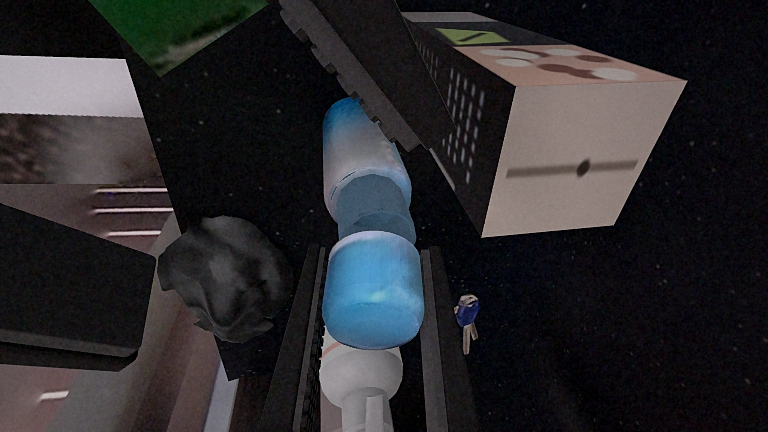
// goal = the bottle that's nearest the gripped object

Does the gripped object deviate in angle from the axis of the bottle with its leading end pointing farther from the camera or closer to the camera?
Closer

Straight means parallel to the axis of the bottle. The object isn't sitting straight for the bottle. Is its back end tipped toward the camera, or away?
Away

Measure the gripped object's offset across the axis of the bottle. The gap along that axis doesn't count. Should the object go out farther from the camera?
No

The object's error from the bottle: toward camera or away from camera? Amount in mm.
Away from camera, 7 mm.
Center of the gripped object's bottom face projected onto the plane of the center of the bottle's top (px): x=373, y=255
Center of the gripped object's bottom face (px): x=374, y=263
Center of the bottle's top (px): x=378, y=241
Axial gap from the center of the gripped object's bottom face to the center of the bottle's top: 5 mm
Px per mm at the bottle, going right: 2.4
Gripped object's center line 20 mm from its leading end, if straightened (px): x=381, y=300

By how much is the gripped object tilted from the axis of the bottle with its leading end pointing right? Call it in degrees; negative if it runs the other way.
9

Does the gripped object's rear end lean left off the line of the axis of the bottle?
Yes
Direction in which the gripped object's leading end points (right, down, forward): [0.00, -0.67, 0.74]
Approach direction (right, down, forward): [-0.15, -0.58, 0.80]
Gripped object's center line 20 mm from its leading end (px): x=373, y=303
